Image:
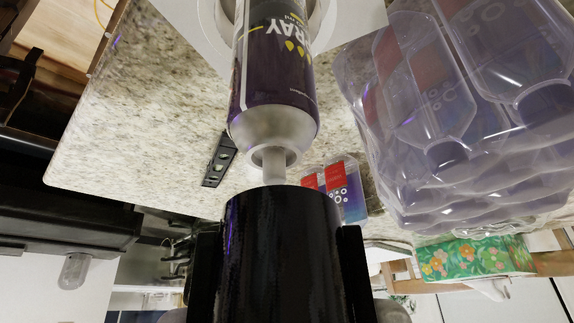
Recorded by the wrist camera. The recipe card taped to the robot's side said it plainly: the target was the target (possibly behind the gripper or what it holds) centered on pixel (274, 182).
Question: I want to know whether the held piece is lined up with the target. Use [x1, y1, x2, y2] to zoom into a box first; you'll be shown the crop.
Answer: [130, 73, 380, 323]
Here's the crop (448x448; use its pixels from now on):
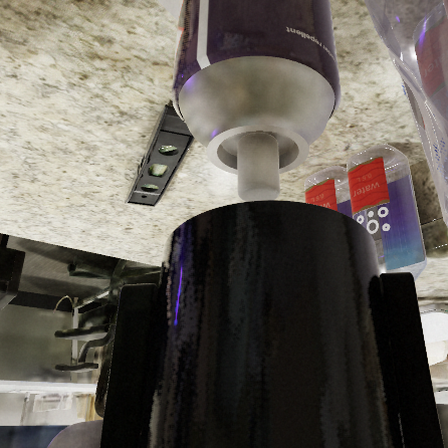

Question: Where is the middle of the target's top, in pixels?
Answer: (258, 196)

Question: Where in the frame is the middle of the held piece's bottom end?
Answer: (270, 259)

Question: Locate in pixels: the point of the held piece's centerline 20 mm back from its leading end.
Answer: (271, 340)

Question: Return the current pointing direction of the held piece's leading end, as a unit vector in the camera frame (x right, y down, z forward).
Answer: [-0.02, -0.78, 0.63]

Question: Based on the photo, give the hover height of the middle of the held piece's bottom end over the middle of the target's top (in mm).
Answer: 20.2

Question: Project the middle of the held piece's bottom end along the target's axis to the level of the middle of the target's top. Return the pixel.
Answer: (268, 186)

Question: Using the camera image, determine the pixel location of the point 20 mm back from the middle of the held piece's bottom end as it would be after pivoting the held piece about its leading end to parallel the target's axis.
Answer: (272, 343)

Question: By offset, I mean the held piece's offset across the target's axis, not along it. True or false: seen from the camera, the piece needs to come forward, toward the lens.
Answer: False

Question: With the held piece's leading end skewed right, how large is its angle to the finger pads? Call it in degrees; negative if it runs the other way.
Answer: 1

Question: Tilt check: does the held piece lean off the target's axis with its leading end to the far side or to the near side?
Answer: far side

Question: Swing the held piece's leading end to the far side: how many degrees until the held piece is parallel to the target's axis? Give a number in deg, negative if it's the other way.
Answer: -10

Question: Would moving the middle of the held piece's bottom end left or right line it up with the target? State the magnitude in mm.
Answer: 2.6 mm left

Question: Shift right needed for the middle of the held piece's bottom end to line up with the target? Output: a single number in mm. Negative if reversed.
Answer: -2.6

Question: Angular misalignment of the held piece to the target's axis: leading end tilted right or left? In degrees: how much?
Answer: 1° right
